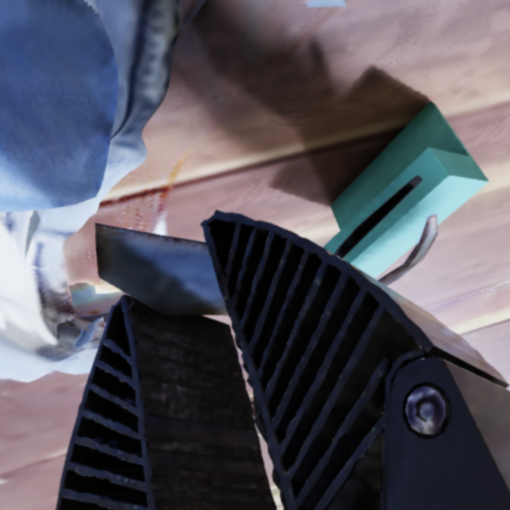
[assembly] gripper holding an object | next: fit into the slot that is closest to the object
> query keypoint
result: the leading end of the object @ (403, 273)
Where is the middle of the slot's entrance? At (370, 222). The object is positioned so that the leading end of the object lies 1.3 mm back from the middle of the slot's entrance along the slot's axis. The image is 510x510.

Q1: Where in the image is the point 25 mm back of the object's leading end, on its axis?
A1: (374, 271)

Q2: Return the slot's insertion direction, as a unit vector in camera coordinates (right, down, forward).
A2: [0.65, 0.07, 0.76]

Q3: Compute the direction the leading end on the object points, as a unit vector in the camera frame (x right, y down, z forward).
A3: [0.49, 0.17, 0.86]

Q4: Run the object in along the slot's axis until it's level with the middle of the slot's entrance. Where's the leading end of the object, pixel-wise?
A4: (405, 273)

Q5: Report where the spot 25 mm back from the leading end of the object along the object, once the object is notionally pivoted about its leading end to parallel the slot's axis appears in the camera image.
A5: (360, 278)

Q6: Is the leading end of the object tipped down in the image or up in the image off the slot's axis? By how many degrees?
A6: 5° down

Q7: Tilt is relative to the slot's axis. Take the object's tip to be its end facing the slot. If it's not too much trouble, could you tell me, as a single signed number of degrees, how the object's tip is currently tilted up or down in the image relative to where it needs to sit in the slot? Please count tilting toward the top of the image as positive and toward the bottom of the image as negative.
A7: -5°

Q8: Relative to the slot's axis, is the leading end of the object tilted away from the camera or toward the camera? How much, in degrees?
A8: 11° away

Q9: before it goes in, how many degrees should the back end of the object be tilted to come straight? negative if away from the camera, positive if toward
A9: -11°

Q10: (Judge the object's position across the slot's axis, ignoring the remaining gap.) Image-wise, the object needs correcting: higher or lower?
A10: Higher

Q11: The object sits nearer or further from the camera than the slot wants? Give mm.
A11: Nearer, 12.8 mm.

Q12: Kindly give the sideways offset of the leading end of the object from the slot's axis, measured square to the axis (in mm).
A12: 22.2
